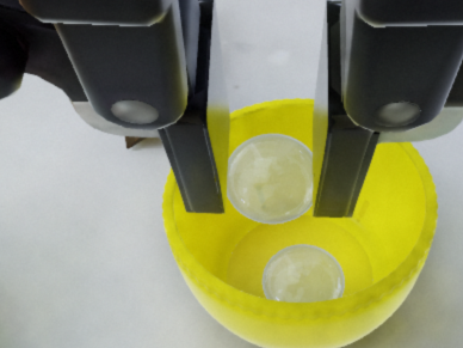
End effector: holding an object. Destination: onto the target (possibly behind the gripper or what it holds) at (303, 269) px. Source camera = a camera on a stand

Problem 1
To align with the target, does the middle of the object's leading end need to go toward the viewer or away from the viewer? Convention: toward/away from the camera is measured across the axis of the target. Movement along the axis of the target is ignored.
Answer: away

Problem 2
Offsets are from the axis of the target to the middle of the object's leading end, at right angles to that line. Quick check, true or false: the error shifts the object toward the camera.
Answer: True

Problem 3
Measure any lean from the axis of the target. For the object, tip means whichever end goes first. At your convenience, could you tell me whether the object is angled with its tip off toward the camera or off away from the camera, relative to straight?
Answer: Away

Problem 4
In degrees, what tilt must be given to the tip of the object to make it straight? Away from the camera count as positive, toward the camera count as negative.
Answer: -3°

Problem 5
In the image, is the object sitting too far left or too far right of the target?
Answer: Left

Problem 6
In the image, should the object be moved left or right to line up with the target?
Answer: Right

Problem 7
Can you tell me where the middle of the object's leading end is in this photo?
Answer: (273,185)

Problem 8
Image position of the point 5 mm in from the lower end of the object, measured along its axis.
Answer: (272,169)

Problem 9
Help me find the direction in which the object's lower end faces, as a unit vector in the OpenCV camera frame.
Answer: [0.03, 0.64, 0.77]

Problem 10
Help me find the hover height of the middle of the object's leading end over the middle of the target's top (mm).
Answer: 33.8 mm

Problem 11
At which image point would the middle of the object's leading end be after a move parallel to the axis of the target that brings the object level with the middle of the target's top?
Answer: (278,277)

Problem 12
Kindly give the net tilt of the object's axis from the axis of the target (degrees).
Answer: 3°
